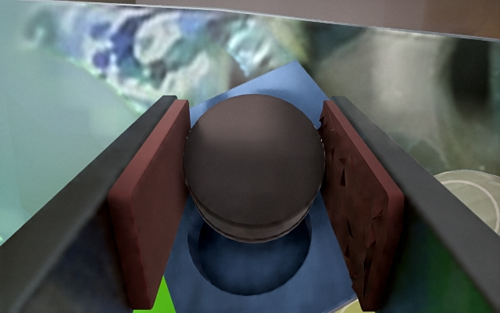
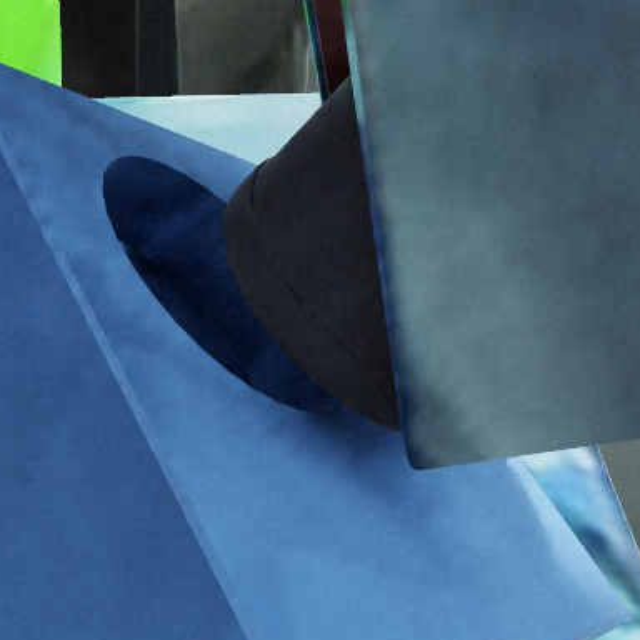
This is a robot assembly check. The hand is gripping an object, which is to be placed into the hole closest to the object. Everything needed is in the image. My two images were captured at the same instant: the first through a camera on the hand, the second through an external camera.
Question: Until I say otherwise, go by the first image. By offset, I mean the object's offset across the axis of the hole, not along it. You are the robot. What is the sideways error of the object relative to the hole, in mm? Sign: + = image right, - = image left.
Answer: +5.0 mm
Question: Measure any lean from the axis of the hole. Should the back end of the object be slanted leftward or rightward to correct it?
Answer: It should be slanted leftward.
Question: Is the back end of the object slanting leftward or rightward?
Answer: It slants rightward.
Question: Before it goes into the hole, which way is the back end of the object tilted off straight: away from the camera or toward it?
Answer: The back end is tilted 9.5° toward the camera.
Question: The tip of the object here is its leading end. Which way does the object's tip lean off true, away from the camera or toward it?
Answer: Away
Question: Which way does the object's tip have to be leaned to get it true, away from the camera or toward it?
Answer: Toward
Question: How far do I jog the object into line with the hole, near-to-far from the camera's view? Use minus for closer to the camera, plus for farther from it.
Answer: -10.3 mm
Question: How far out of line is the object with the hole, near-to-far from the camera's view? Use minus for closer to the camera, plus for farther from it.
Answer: +10.3 mm
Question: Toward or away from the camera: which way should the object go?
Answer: Toward the camera
